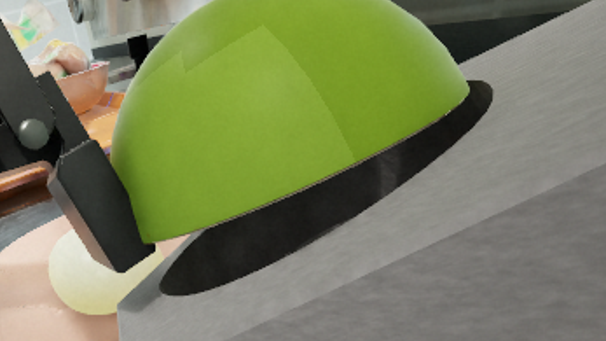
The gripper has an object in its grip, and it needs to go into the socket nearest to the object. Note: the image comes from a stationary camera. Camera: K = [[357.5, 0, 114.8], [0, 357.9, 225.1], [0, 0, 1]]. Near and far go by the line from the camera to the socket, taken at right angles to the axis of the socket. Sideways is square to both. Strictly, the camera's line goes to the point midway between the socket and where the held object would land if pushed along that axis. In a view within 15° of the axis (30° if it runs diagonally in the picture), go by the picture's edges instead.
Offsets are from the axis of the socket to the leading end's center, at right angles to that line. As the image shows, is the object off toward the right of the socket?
No
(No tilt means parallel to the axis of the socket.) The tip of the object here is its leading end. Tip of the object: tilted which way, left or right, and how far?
11.1° to the left
